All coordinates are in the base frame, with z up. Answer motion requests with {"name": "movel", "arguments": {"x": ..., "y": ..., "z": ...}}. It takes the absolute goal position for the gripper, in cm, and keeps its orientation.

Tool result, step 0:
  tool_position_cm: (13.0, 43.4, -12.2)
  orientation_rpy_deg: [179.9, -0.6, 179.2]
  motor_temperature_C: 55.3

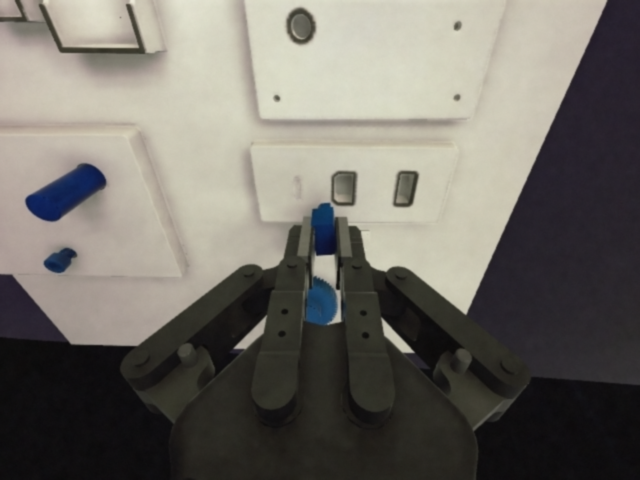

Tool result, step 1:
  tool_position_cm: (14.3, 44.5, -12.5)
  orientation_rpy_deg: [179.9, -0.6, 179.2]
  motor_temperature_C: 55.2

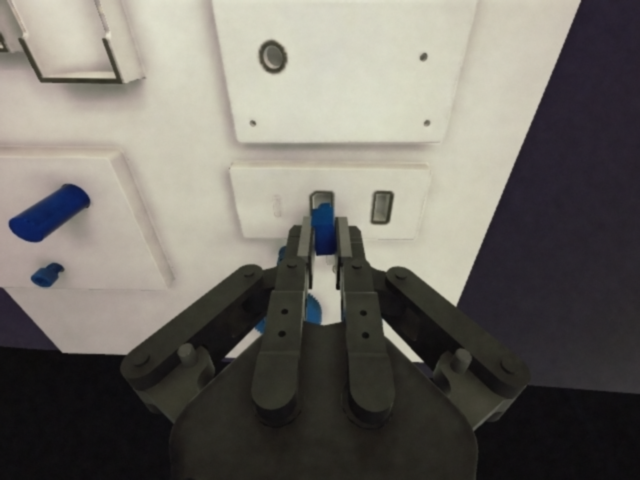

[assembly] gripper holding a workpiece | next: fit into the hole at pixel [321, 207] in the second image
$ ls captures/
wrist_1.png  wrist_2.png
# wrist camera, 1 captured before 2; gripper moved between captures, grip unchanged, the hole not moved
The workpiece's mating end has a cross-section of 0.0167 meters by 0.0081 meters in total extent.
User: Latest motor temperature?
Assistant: 55.2 C

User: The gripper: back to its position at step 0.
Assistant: {"name": "movel", "arguments": {"x": 13.0, "y": 43.4, "z": -12.2}}

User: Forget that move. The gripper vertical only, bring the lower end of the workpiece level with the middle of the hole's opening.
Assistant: {"name": "movel", "arguments": {"x": 14.3, "y": 44.5, "z": -13.0}}
